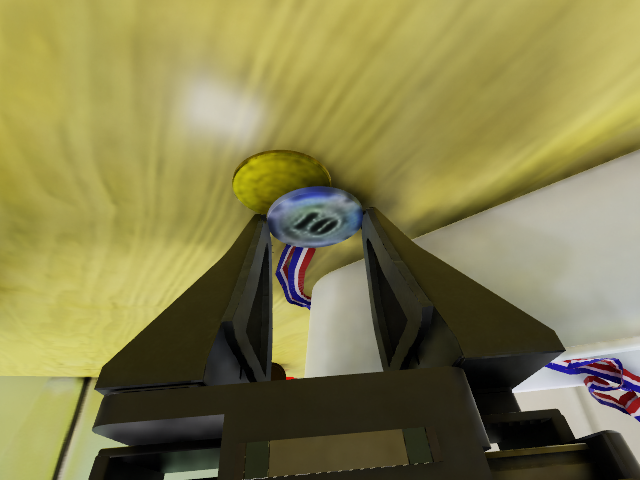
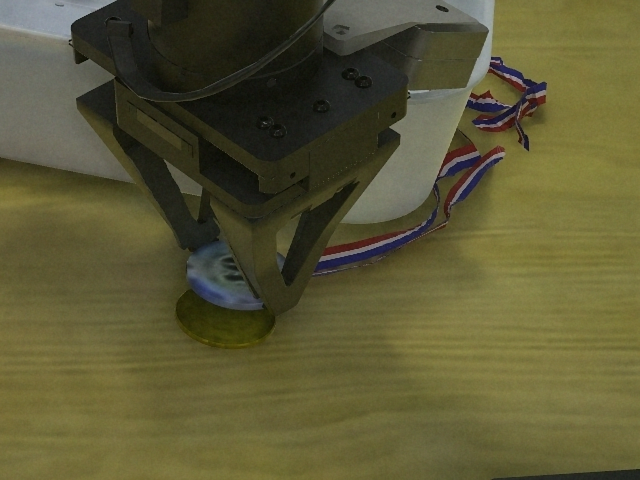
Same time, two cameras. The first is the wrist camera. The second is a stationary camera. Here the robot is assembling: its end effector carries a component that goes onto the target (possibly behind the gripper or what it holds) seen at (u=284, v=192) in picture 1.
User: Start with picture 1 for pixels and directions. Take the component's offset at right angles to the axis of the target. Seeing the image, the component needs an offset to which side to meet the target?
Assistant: The left
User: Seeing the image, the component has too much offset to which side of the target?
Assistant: The right
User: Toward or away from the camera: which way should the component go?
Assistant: Toward the camera
